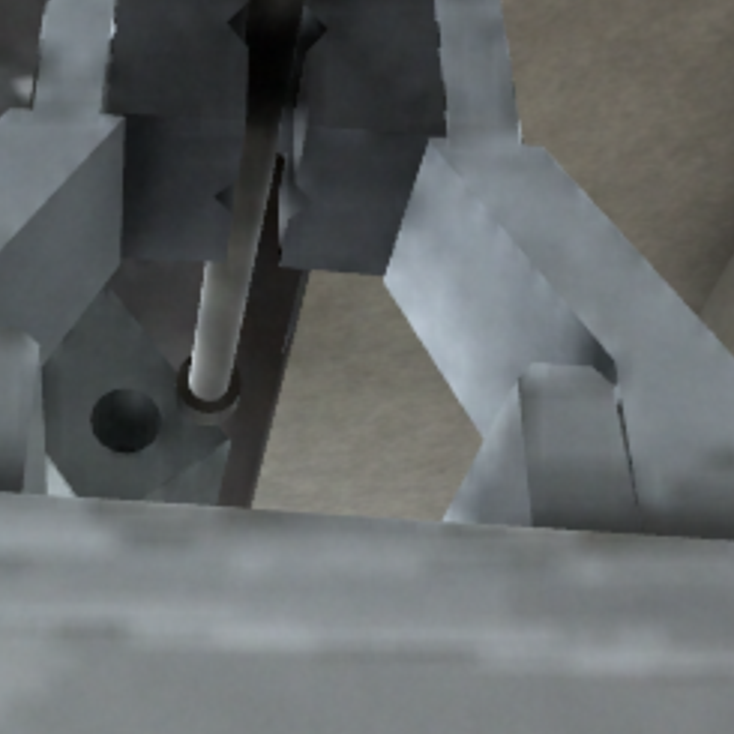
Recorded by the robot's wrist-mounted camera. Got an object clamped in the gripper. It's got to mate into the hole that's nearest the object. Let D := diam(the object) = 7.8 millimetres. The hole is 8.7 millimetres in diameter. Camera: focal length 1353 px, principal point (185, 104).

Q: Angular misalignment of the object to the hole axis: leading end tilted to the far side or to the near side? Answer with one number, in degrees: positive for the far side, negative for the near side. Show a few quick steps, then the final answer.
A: Leading end at (206, 394)
50 mm back along its center line: (241, 197)
If it were straight, that would be at (252, 143)
The difference has a component of 52.7 px to the near side
At about 8.48 px/mm, that's 52.7 / 8.48 = 6.2 mm
Its rear end leans asin(6.2 / 50) = 7° that way, so its leading end points to the far side
So: 7
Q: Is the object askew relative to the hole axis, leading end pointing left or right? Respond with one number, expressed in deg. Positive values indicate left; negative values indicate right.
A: -1
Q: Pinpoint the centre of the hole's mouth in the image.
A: (125, 420)
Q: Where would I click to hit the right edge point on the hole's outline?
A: (161, 425)
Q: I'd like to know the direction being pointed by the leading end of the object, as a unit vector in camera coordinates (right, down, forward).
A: [-0.05, 0.54, 0.84]
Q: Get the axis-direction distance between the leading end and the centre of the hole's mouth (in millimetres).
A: 3.4 mm
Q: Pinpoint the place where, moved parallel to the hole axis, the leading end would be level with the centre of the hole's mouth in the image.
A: (204, 407)
